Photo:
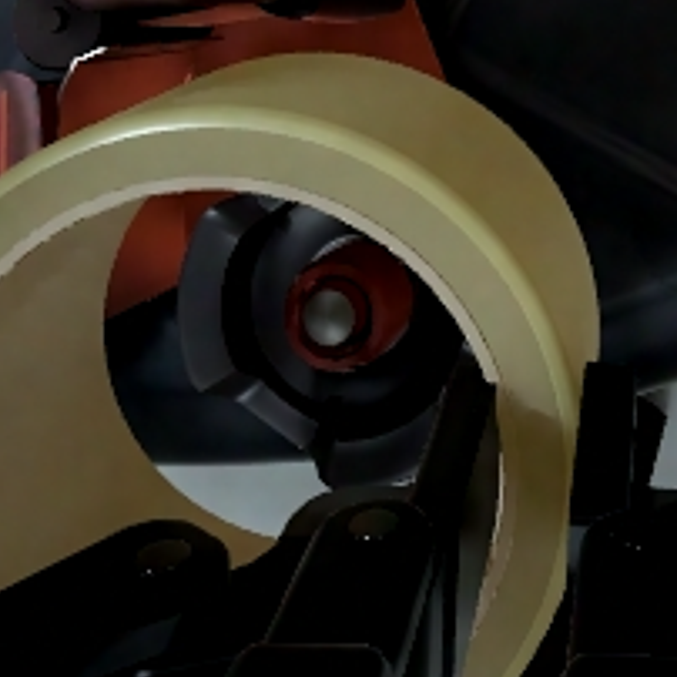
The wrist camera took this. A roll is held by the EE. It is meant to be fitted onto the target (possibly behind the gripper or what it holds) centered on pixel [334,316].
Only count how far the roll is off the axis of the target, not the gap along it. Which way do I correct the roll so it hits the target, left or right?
left

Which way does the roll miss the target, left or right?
right

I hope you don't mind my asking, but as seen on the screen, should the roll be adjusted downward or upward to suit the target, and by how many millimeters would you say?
Downward, 8 mm

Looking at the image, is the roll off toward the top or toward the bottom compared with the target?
It's off toward the top of the image.

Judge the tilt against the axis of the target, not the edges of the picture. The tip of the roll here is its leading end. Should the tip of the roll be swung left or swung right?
It should be swung right.

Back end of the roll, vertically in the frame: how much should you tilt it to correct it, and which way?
6°, up

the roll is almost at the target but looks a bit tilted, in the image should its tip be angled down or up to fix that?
its tip should be angled down.

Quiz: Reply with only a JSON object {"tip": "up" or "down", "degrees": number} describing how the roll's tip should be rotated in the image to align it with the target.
{"tip": "down", "degrees": 6}
